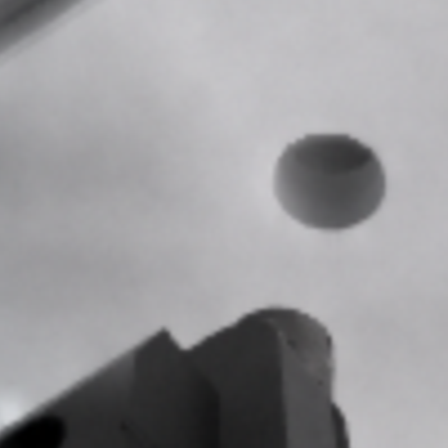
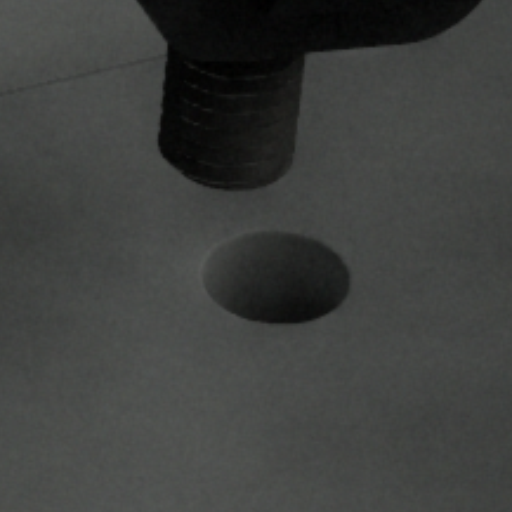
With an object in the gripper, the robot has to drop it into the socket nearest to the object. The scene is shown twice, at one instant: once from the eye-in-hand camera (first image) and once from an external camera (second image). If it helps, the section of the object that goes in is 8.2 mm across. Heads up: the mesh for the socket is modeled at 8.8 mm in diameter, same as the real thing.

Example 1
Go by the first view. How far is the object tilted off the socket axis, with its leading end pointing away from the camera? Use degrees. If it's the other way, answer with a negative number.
+2
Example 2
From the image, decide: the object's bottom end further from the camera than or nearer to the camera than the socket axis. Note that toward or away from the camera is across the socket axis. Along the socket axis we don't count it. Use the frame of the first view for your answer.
further
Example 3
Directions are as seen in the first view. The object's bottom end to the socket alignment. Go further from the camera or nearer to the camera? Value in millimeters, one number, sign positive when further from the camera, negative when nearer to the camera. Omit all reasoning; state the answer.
-6.4
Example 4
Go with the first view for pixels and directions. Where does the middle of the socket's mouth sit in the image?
x=327, y=183
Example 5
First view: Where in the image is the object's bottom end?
x=278, y=352
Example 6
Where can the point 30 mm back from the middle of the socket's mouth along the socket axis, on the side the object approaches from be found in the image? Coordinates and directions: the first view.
x=305, y=445
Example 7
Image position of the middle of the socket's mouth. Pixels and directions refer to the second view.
x=275, y=275
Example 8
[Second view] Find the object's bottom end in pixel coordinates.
x=225, y=152
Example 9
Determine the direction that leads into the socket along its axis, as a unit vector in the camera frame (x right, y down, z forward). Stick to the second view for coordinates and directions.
[-0.03, 0.79, 0.61]
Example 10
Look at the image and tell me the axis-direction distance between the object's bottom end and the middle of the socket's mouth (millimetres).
13.8
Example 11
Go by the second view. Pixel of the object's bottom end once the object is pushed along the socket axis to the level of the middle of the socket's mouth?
x=212, y=330
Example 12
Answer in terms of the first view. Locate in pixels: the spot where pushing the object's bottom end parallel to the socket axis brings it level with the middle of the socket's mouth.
x=291, y=245
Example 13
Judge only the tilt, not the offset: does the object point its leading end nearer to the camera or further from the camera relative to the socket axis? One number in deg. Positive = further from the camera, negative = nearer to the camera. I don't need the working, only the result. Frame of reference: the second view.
-2
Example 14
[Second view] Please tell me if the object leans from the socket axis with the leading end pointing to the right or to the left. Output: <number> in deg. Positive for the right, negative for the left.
-1
